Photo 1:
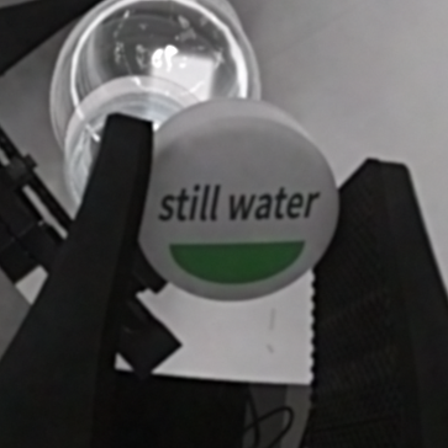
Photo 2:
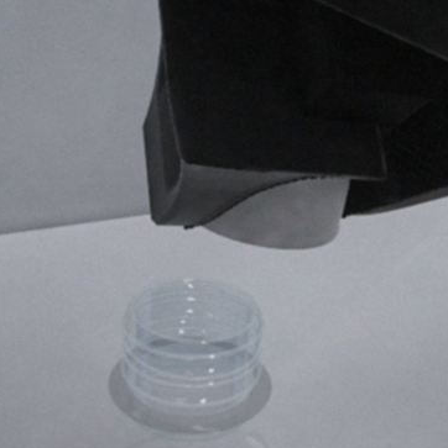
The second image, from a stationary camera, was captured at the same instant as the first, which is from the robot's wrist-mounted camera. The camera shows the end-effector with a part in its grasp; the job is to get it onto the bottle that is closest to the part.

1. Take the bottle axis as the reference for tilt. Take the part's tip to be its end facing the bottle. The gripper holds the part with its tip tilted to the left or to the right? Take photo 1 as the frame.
The tip is tilted to the left.
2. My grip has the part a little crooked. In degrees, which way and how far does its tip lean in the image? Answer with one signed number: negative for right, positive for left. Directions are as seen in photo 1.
6°
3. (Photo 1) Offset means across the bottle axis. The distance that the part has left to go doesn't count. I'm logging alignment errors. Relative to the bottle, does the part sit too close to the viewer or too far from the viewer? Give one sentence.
It sits too close to the viewer.
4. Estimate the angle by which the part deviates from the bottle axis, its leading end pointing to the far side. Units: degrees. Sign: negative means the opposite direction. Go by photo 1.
-2
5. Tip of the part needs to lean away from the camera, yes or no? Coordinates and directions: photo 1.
Yes
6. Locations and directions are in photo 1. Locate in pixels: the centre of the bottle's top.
(134, 177)
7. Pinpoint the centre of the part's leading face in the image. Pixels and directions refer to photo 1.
(228, 187)
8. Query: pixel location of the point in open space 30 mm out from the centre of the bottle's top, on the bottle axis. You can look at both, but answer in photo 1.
(117, 240)
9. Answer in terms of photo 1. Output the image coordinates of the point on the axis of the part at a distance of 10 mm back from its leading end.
(237, 211)
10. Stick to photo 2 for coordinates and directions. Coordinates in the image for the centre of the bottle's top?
(194, 306)
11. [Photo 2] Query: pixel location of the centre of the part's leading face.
(260, 214)
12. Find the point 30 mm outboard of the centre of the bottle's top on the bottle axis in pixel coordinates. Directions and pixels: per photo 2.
(201, 157)
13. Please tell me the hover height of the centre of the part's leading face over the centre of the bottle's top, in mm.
14.8 mm
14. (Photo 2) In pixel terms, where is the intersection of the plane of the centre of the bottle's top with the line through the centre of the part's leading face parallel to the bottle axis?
(255, 279)
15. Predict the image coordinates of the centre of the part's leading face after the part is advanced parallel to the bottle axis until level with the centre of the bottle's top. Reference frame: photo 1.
(224, 161)
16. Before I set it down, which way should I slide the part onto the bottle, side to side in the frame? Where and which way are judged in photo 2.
Left
